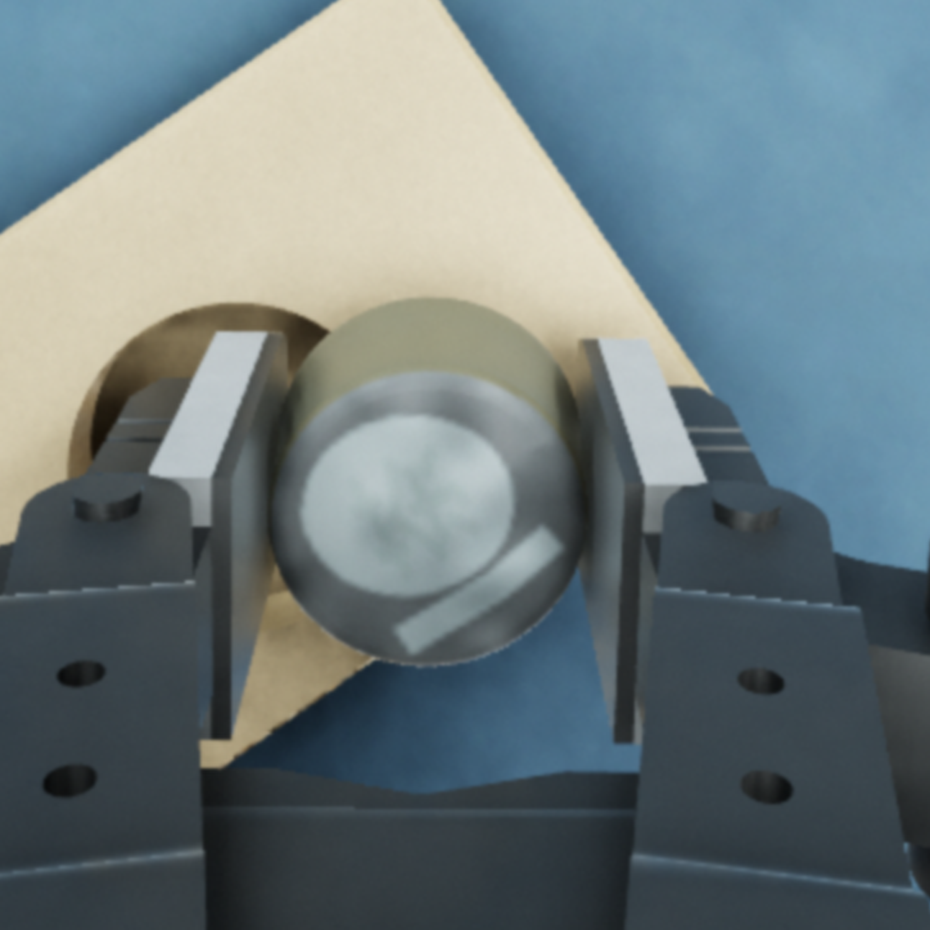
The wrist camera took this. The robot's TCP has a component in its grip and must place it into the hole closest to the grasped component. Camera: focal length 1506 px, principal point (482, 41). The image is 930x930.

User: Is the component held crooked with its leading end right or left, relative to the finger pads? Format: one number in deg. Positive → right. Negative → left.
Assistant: -0.3
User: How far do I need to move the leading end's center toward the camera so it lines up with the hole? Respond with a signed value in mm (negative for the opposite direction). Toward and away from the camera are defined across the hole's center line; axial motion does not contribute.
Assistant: -9
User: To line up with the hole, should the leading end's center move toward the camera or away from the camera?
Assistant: away
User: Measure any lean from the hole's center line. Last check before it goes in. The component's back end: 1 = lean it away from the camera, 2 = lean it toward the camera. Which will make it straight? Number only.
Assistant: 2
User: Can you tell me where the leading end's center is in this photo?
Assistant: (430, 440)
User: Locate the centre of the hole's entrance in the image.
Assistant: (235, 468)
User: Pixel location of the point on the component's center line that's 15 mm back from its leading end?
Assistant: (429, 508)
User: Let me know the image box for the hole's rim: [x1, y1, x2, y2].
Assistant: [67, 302, 401, 634]
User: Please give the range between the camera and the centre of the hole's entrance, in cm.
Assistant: 16.6 cm
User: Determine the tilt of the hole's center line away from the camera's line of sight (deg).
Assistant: 17.0°
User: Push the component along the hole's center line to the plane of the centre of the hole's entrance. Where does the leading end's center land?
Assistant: (429, 428)
